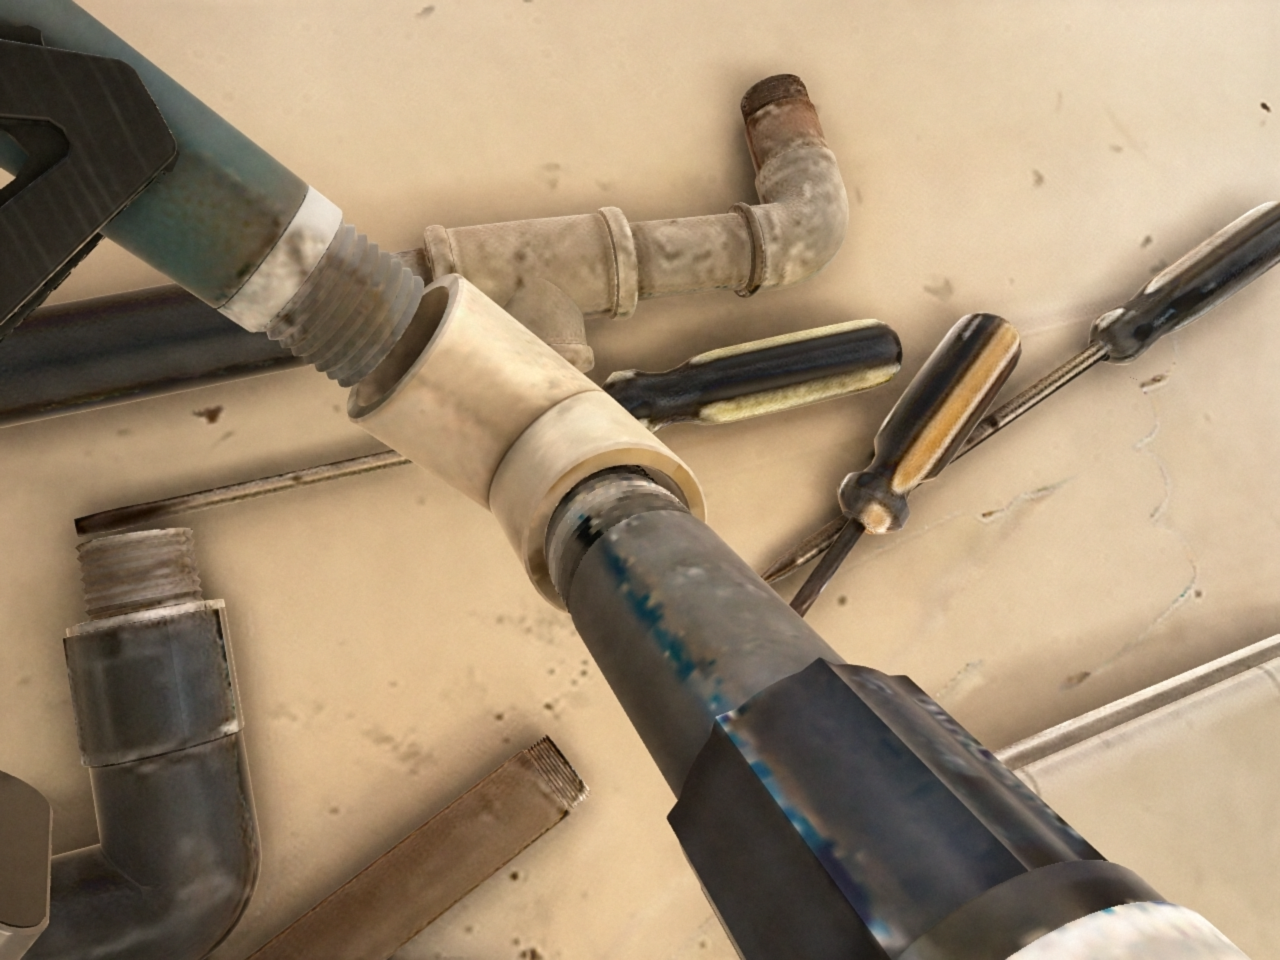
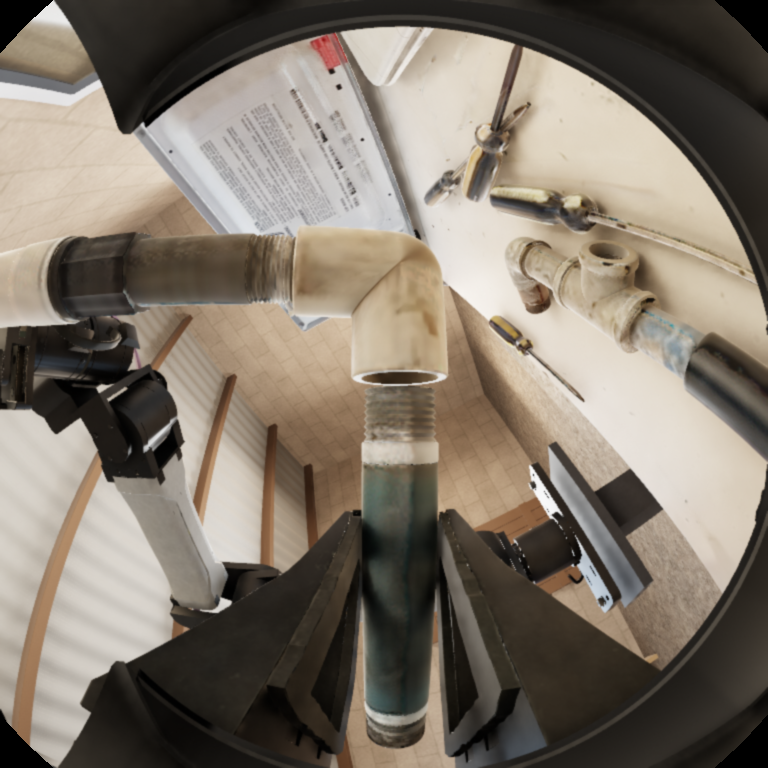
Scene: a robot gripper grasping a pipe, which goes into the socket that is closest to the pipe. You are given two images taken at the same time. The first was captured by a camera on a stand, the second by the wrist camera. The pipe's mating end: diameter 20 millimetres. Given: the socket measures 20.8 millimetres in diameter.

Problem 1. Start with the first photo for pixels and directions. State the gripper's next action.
It's lined up and straight, so push it straight in.
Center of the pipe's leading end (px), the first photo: (381, 332)
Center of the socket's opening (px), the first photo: (401, 344)
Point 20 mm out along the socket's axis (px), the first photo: (284, 259)
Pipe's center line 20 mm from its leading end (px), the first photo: (260, 245)
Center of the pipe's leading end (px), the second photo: (400, 390)
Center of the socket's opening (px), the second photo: (399, 378)
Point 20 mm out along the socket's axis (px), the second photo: (400, 449)
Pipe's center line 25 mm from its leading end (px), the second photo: (399, 479)
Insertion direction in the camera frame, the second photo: [-0.01, -0.99, 0.15]
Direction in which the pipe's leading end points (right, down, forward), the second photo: [0.00, -0.99, 0.15]
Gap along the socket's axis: 3 mm
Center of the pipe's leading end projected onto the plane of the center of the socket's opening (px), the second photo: (399, 378)
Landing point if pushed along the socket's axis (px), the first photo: (400, 346)
